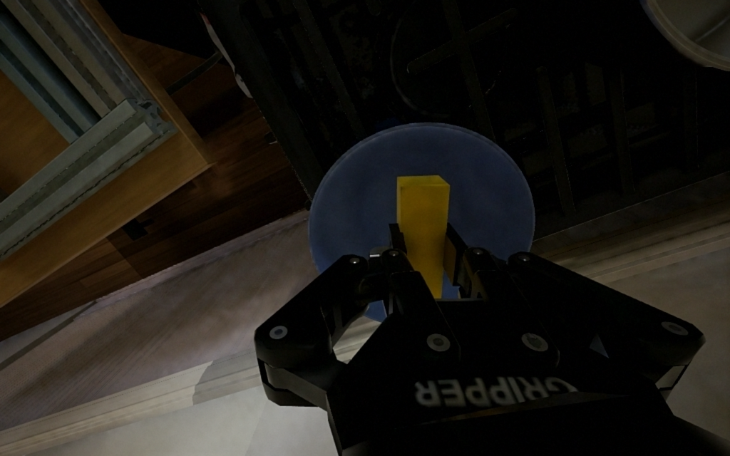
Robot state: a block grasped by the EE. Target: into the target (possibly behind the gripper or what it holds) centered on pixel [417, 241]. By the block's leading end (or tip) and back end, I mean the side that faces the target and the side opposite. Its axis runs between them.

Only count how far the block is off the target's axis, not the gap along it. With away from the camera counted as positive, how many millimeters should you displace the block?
15 mm
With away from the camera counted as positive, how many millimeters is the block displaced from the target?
-15 mm
